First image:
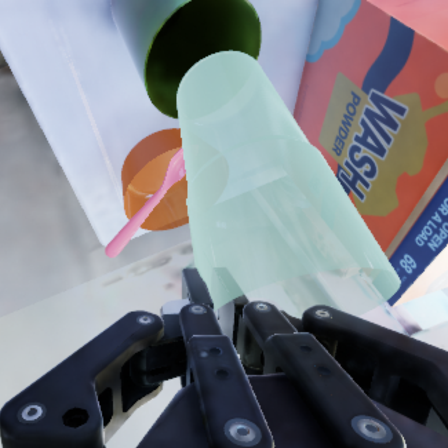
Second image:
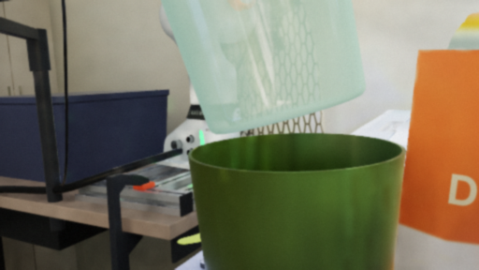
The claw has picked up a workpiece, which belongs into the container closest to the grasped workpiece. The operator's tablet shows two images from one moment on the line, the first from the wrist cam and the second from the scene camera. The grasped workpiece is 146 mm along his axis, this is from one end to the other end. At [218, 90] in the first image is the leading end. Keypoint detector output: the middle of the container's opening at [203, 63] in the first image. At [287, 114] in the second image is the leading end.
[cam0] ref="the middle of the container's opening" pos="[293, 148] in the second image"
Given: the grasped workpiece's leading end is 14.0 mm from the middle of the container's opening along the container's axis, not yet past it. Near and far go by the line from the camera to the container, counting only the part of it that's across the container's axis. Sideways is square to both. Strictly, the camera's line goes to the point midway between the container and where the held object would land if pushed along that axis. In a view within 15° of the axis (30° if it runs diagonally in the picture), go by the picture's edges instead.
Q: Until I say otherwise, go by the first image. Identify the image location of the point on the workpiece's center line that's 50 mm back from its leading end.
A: [238, 148]
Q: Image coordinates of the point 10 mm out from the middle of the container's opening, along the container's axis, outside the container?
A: [210, 71]
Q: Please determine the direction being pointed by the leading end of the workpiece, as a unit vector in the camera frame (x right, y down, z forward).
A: [-0.12, -0.85, 0.51]
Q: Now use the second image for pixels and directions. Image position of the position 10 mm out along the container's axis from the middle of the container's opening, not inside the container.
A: [292, 121]
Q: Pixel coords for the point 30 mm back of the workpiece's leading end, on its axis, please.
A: [263, 26]
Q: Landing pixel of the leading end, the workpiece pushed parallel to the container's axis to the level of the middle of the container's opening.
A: [288, 155]
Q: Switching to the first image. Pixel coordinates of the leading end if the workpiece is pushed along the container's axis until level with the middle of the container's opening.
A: [208, 79]
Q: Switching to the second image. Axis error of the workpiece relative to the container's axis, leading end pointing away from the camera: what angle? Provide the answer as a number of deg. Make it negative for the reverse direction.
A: -2
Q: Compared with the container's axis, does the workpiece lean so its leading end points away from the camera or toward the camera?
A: Toward
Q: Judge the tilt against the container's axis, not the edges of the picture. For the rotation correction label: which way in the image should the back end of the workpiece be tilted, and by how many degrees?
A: Right, 13°
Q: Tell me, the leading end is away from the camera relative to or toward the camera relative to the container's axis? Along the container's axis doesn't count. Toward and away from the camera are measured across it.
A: Toward
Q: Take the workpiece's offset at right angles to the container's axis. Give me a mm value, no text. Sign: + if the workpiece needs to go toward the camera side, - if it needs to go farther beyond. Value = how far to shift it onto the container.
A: -12
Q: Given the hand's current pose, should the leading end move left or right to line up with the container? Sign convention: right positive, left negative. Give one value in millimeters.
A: 2
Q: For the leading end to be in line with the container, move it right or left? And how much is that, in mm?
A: Right, 2 mm
